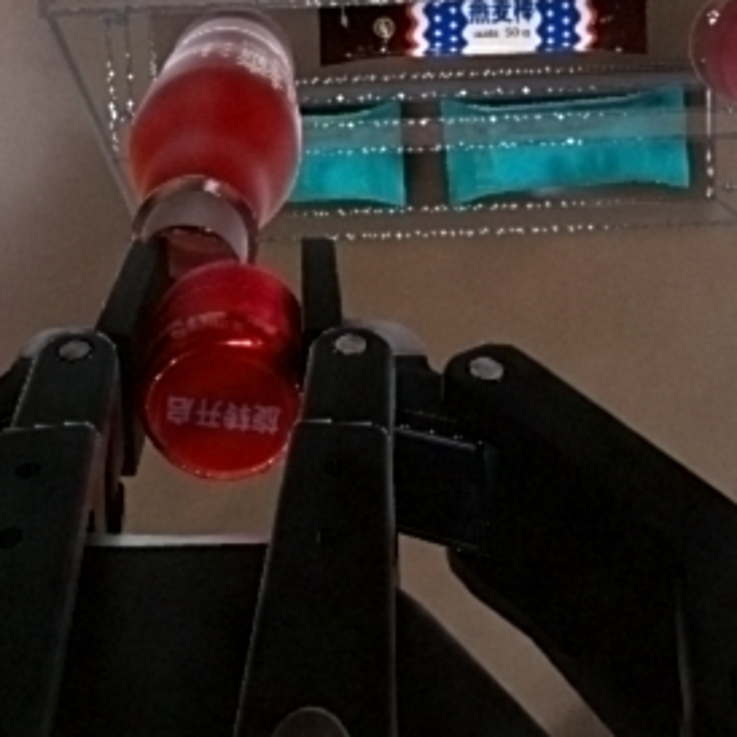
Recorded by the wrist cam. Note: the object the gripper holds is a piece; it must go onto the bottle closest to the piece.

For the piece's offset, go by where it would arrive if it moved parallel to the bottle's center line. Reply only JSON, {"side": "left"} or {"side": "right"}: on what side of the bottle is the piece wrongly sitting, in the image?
{"side": "right"}
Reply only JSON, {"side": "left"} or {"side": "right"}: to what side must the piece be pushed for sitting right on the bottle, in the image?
{"side": "left"}
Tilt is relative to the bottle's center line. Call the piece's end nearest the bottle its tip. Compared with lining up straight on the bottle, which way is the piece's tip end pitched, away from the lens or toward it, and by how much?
Toward the lens, 6°
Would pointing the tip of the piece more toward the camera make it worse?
Yes
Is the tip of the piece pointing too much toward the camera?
Yes
